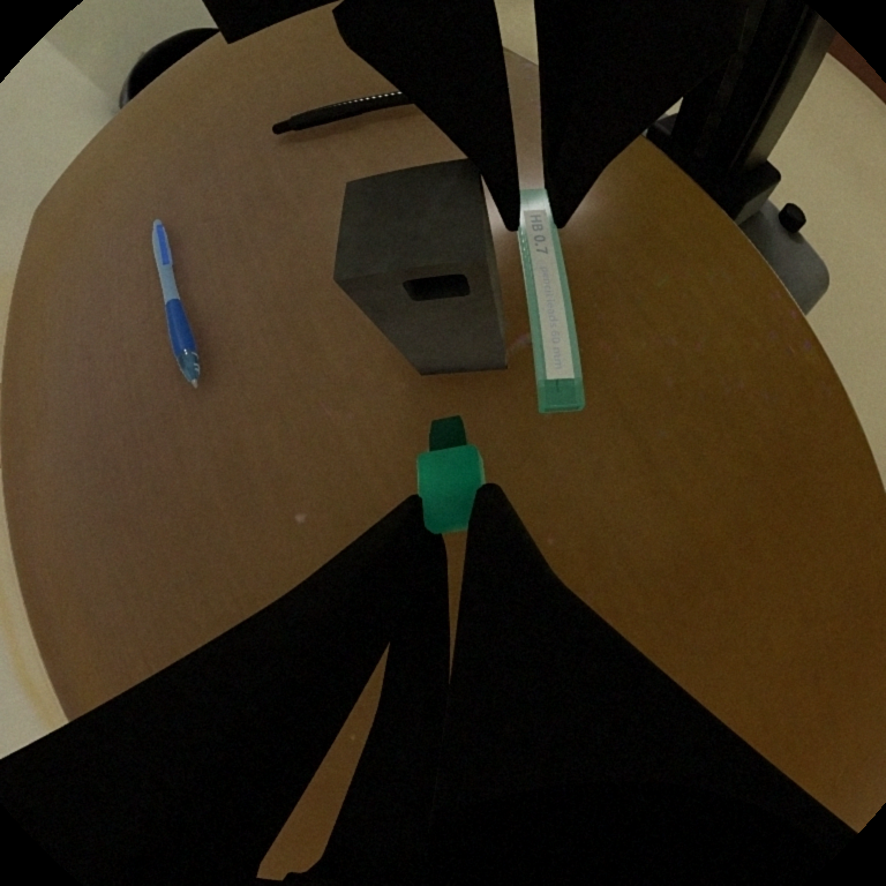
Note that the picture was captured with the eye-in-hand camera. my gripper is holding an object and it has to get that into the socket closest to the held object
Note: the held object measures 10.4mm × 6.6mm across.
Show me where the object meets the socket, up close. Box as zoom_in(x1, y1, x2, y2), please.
zoom_in(260, 130, 690, 560)
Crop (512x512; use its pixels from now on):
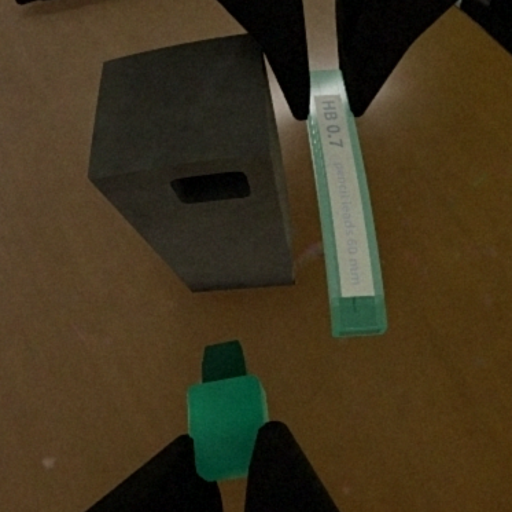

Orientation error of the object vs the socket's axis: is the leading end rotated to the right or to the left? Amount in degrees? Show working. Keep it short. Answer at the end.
Leading end at (223, 346)
10 mm back along its center line: (228, 408)
If it were straight, that would be at (224, 413)
The difference has a component of 3.6 px to the right
At about 6.98 px/mm, that's 3.6 / 6.98 = 0.5 mm
Its rear end leans asin(0.5 / 10) = 3° that way, so its leading end points to the left
Answer: left, 3°

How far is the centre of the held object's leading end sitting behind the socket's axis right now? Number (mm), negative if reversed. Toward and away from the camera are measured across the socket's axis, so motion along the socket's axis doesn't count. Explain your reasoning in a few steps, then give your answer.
Leading end at (223, 346), socket at (211, 188)
Gap along the axis ≈ 28.6 mm
Pushed straight in, it lands at (220, 178)
Its miss has a component of 9.3 px toward the viewer
Scale that way ≈ 2.94 px/mm
Offset = 9.3 / 2.94 = 3.2 mm
Answer: -3.2

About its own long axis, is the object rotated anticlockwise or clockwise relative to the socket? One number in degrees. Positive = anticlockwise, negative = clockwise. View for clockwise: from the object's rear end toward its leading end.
3

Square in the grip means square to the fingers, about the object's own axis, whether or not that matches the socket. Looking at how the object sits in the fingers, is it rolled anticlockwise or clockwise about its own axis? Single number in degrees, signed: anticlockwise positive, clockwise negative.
2

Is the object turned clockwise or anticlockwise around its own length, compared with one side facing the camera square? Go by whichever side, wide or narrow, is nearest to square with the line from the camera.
anticlockwise

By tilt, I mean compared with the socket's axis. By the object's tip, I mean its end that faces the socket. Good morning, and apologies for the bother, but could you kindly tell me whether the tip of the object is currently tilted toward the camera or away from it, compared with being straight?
Away

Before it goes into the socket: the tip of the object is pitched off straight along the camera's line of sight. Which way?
Away from the lens

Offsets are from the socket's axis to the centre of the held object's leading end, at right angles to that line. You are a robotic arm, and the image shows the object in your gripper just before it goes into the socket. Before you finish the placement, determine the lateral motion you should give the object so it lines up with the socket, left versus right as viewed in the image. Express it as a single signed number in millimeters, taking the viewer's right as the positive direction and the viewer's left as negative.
-1.5 mm

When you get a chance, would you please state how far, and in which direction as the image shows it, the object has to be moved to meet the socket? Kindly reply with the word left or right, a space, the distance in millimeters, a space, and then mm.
left 1.5 mm
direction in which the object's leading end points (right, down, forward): [-0.07, -0.89, 0.44]
